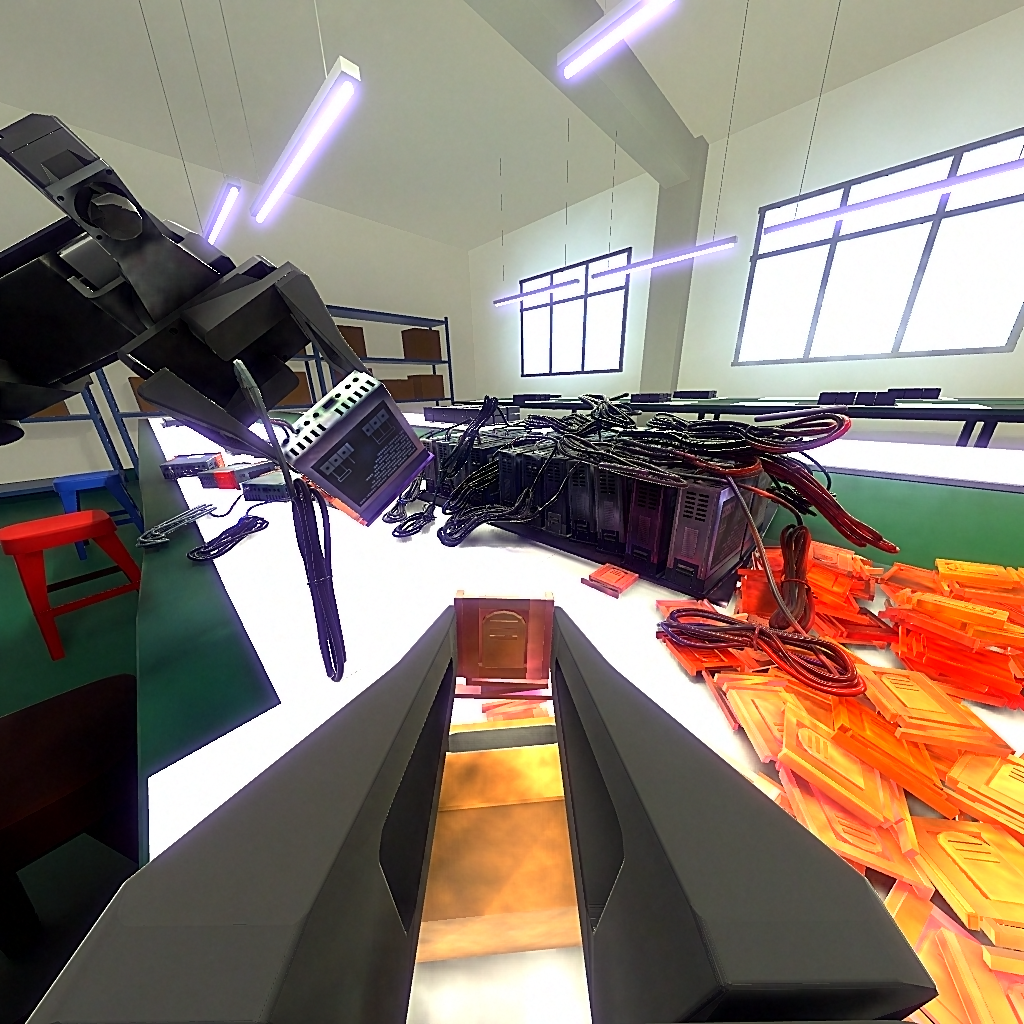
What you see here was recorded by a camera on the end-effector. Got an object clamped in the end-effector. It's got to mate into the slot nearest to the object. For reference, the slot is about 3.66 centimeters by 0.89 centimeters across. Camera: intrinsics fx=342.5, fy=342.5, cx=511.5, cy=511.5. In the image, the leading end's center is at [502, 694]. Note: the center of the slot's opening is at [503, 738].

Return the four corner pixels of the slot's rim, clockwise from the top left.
[448, 733], [557, 724], [562, 743], [444, 753]

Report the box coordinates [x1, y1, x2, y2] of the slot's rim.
[444, 724, 562, 753]

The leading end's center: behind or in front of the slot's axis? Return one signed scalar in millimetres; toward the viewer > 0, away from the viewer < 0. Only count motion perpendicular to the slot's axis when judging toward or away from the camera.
+0.2

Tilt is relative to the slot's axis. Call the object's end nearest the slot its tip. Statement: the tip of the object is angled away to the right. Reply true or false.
false

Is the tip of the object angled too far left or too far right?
Too far left

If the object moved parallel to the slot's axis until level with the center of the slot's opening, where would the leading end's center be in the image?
[504, 738]

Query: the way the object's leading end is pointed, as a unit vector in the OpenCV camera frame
[-0.03, 0.96, 0.29]

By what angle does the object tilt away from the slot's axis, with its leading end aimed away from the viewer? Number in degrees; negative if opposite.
+14

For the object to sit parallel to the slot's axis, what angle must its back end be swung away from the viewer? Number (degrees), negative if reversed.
+14

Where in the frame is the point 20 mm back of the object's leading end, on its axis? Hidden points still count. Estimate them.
[503, 641]

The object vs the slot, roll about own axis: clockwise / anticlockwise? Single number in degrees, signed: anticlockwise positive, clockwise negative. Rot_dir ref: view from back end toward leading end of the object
-2

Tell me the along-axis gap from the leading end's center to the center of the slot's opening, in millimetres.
14.6
